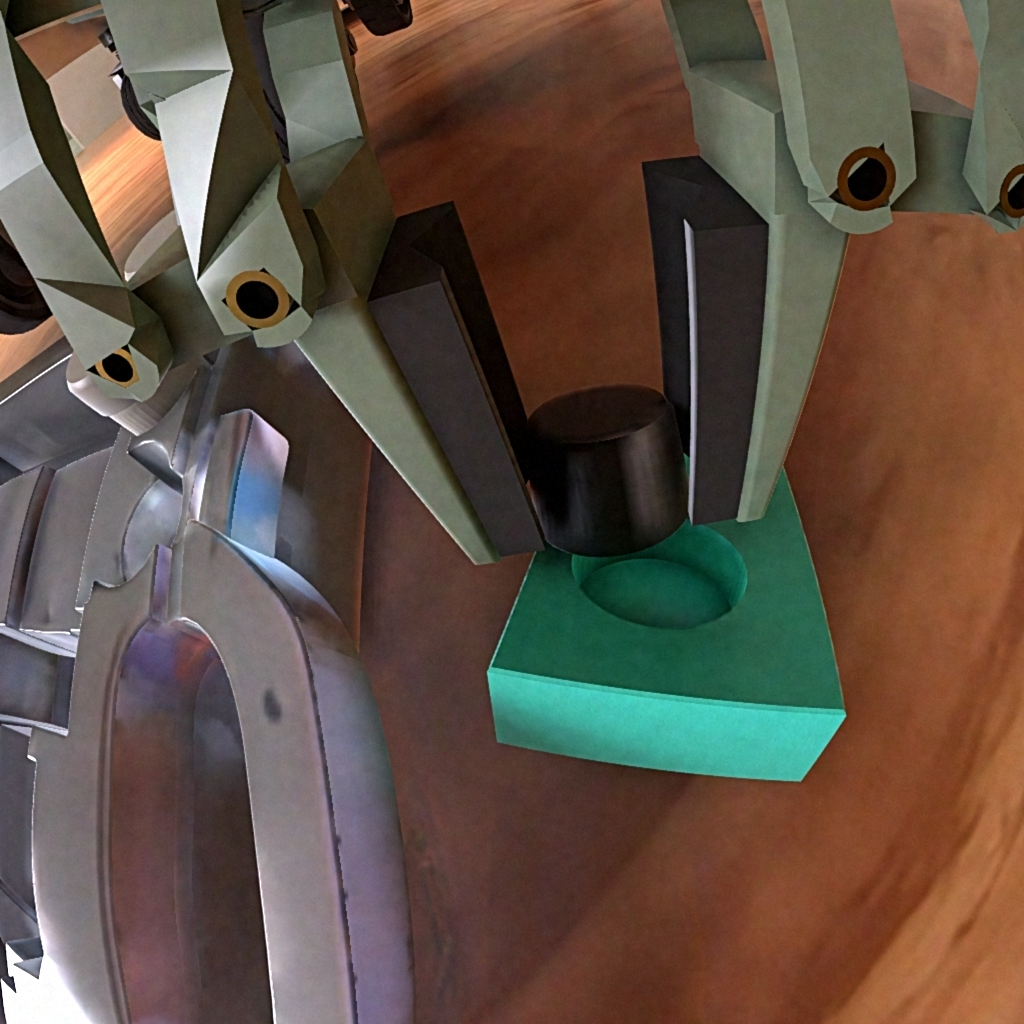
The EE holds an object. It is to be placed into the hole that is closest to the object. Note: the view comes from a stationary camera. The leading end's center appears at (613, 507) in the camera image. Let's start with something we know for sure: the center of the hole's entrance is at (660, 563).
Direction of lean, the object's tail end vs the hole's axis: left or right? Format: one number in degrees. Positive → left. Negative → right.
10
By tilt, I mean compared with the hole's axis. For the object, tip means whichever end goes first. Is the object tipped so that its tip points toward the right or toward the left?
Its tip points toward the right.
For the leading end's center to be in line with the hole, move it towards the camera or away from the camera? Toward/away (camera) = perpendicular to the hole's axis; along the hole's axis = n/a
Towards
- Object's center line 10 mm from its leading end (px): (605, 460)
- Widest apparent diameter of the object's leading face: 157 px
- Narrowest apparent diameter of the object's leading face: 90 px
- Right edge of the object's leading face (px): (692, 503)
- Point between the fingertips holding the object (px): (609, 480)
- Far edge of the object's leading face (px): (619, 467)
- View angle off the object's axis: 56 degrees
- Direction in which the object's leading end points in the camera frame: [0.24, 0.81, 0.53]
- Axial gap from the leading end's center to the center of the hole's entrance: 7.1 mm
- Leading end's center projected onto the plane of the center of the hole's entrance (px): (611, 538)
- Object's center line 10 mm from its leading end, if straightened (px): (615, 459)
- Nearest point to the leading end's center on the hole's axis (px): (665, 531)
